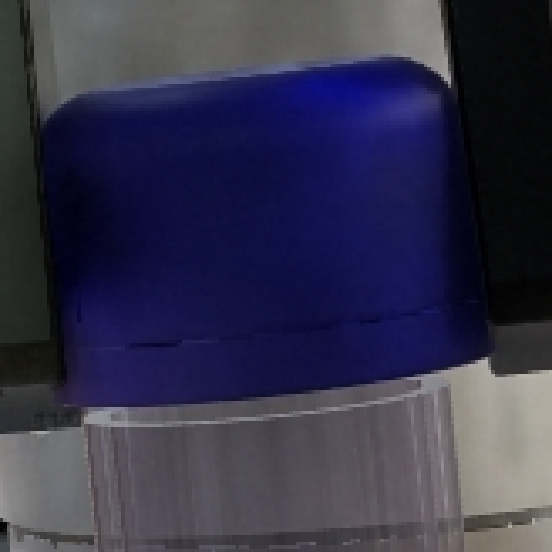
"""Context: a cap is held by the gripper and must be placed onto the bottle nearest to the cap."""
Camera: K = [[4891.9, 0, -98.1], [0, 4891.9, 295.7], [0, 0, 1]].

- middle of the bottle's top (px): (265, 400)
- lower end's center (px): (273, 376)
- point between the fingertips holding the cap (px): (275, 380)
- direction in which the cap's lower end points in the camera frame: [0.12, 0.99, 0.07]
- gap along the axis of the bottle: 1.8 mm
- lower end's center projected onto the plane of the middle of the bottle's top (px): (276, 401)
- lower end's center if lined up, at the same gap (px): (262, 374)
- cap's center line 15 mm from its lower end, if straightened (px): (251, 157)
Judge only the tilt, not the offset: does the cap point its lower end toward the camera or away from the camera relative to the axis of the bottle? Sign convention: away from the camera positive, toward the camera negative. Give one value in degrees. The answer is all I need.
0
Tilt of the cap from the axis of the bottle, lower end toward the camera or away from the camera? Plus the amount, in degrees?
0°
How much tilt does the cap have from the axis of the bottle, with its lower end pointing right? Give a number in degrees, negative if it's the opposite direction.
+1
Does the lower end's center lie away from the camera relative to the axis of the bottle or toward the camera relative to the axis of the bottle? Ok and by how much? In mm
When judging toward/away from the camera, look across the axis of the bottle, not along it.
Hard to tell from this view: probably between 6.0 mm toward and 5.0 mm away. A closer look or another angle would help.
